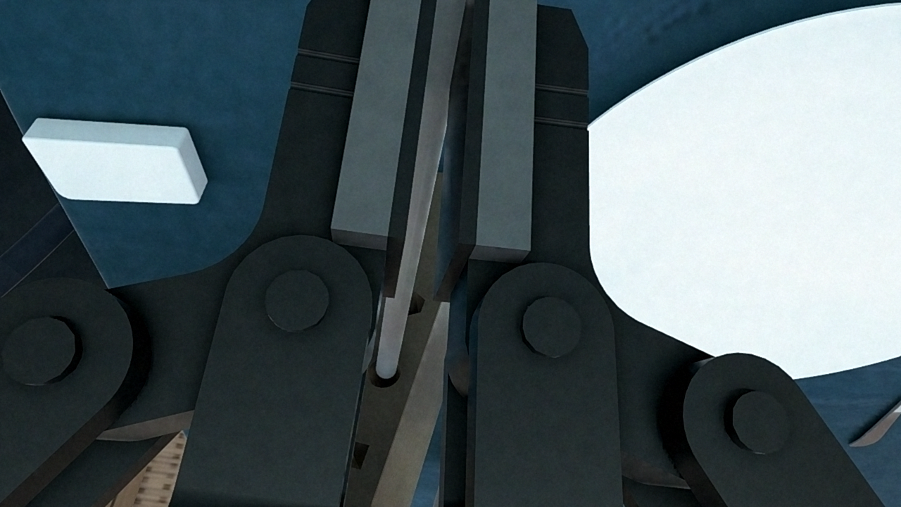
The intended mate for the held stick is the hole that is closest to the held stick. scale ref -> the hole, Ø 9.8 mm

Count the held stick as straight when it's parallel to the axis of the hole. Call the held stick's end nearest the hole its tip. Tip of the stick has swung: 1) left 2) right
1
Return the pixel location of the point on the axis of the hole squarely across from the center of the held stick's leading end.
(383, 368)
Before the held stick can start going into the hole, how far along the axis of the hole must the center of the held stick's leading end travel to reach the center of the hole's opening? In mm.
2.4 mm
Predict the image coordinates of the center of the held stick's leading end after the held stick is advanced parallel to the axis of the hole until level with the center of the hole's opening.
(386, 373)
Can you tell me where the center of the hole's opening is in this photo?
(384, 372)
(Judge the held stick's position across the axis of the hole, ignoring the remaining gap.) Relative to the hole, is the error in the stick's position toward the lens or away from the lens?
Toward the lens
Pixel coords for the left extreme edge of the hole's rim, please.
(367, 377)
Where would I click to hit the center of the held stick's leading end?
(385, 369)
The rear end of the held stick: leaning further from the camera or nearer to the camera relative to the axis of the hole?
Nearer
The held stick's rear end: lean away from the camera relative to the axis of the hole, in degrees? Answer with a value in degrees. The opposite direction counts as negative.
-9
